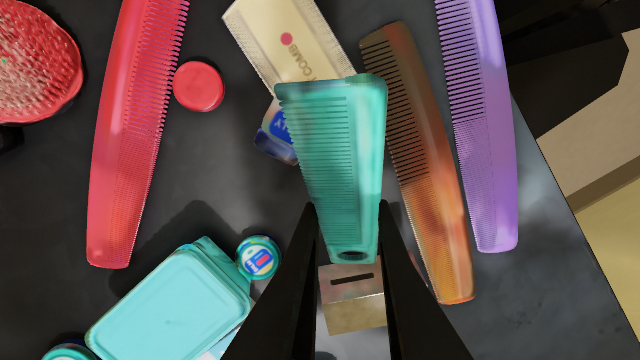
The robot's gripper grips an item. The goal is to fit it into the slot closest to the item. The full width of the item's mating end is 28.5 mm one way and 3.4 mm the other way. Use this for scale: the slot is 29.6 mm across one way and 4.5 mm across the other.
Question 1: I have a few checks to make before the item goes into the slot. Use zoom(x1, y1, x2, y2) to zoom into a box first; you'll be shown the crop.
zoom(250, 130, 480, 360)
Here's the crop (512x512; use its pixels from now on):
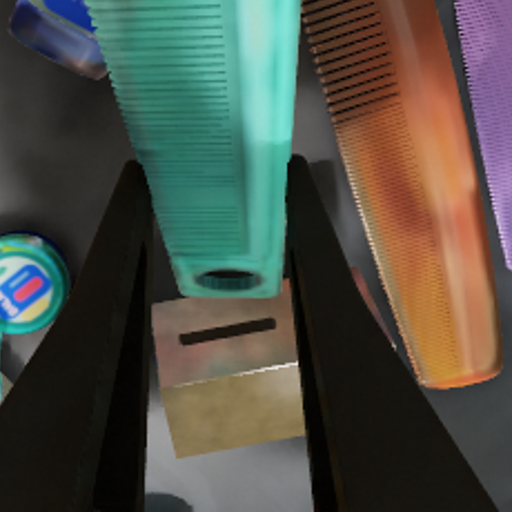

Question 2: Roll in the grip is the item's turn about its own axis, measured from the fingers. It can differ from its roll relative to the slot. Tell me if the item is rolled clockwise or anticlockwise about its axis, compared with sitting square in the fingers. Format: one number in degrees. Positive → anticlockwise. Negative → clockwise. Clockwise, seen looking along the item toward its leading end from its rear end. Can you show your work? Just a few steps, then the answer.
Across its leading end, its midline runs from [182, 291] to [279, 292]
Square in the fingers, that would run from [182, 292] to [279, 291]
So it's rolled about 1° clockwise
Final answer: -1

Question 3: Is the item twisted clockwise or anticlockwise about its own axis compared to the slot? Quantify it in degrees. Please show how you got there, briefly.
Across its leading end, its midline runs from [182, 291] to [279, 292]
Matched to the slot, that would run from [183, 302] to [278, 282]
So it's rolled about 12° clockwise
Final answer: Clockwise, 12 degrees

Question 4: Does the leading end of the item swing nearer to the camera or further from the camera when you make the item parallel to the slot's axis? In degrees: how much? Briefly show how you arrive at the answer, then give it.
If it were straight, the item would be seen about 43° from end-on
It's seen about 17° from end-on
Its rear end leans 43 - 17 = 26° nearer to the camera, so its leading end points further from the camera
Final answer: Nearer, 26 degrees
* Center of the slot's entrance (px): [227, 331]
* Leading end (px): [230, 292]
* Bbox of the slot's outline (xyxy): [177, 316, 277, 346]
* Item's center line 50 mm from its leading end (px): [220, 225]
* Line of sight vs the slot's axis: 40 degrees
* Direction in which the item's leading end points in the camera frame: [0.14, 0.52, 0.84]
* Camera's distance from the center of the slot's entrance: 22.0 cm
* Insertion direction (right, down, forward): [0.15, 0.84, 0.53]
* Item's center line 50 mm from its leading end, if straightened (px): [211, 151]
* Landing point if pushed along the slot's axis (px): [236, 330]
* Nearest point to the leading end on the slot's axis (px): [221, 293]
